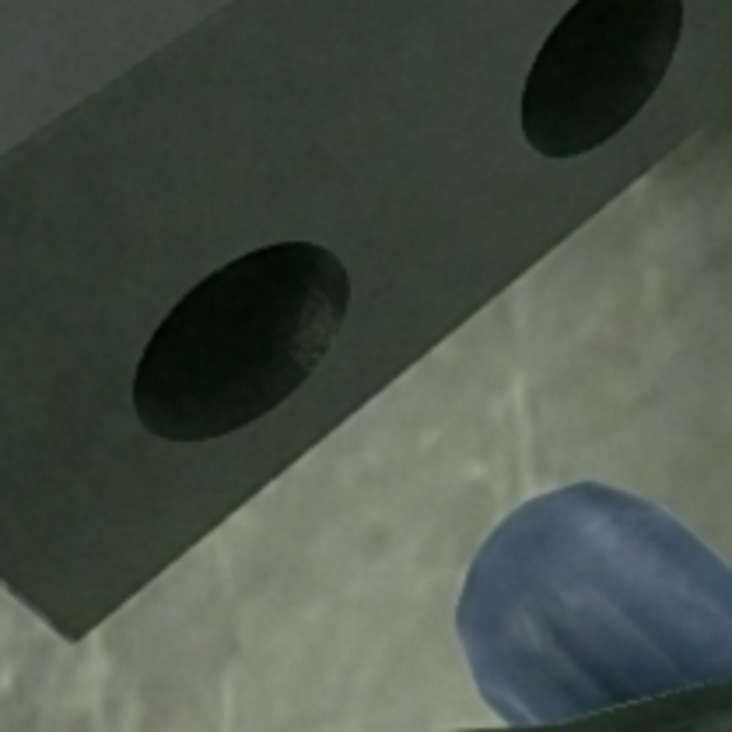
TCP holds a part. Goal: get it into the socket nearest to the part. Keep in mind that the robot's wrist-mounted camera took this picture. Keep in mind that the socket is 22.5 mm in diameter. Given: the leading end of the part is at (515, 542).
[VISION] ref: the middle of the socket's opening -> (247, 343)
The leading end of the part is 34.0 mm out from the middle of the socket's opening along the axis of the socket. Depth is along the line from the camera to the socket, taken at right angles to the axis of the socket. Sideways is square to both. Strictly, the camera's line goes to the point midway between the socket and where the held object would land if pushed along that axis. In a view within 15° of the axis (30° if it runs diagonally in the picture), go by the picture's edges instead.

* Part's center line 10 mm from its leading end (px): (598, 623)
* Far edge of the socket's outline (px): (296, 389)
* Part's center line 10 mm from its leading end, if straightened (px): (598, 623)
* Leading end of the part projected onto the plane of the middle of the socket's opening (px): (267, 303)
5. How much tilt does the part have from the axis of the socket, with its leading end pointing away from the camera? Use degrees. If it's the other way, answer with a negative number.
-1
